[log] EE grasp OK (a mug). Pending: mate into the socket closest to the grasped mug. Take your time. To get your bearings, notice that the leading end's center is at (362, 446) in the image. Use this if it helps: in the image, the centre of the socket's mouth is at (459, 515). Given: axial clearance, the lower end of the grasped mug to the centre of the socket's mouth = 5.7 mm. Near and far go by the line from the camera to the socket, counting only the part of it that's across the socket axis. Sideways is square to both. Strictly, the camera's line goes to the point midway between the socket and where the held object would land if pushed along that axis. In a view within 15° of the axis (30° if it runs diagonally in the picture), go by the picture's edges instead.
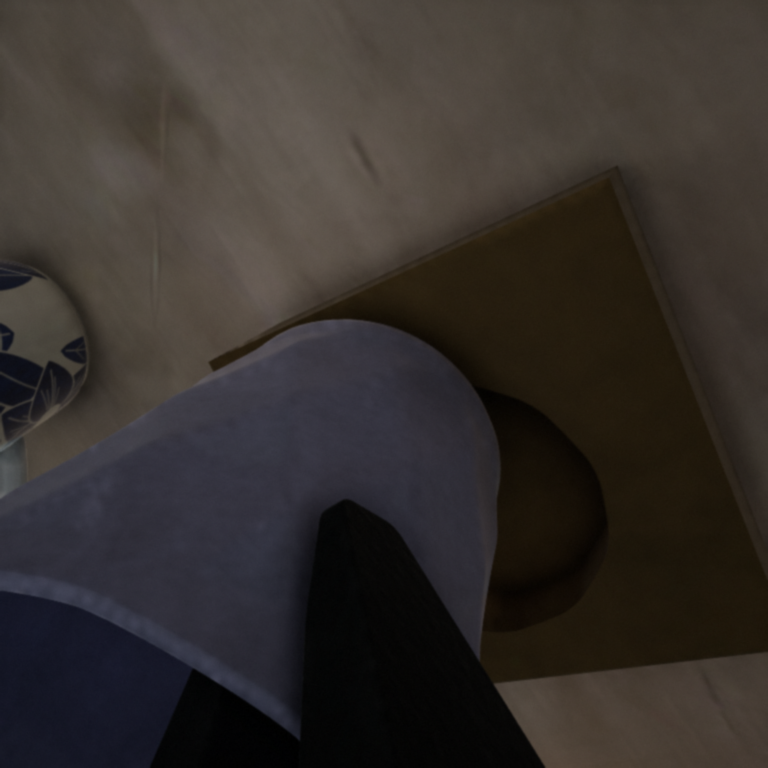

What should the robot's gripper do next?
Tilt the mug's tail end 5 degrees to the left, pivoting on its leading end. Move the mug 30.2 mm to the right and 4.5 mm away from the viewer. Then slide it straight in.
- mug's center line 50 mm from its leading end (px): (278, 577)
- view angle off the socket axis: 35 degrees
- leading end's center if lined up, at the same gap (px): (454, 526)
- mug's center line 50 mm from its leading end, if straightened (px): (260, 562)
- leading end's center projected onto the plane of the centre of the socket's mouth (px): (370, 437)
